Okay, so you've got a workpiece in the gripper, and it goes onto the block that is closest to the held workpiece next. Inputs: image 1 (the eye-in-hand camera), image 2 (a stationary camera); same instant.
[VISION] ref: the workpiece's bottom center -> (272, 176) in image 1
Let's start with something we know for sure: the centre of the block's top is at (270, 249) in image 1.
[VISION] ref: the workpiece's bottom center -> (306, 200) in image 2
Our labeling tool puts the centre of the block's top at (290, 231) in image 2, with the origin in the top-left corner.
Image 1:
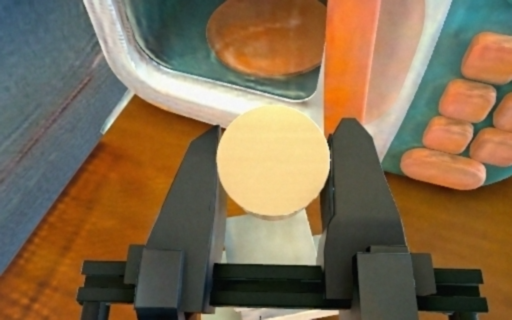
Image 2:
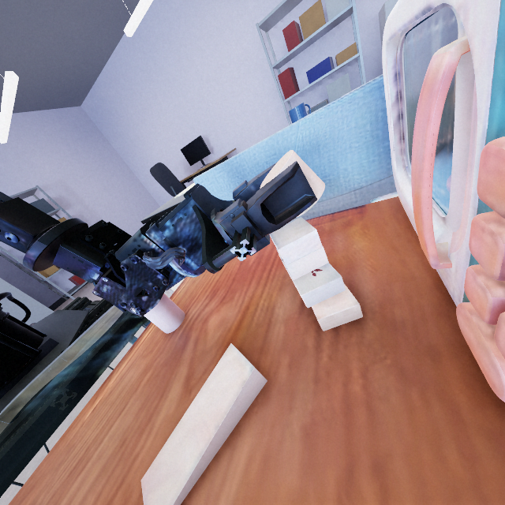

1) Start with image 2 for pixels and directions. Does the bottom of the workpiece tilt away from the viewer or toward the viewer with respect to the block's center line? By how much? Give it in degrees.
1° toward

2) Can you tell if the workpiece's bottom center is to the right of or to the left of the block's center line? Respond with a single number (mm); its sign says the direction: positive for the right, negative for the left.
18.6

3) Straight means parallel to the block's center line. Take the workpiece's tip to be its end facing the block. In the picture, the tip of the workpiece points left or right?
right
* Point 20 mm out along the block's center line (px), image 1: (271, 224)
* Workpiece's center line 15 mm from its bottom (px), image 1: (272, 168)
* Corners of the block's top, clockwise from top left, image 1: (220, 217), (304, 204), (325, 284), (231, 301)
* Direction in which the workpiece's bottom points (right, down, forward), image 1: [0.04, 0.19, 0.98]
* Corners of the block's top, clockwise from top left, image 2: (268, 232), (300, 215), (317, 229), (277, 249)
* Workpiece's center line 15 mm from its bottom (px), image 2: (291, 185)
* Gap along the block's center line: 17.6 mm
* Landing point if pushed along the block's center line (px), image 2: (314, 221)
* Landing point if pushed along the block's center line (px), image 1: (272, 201)
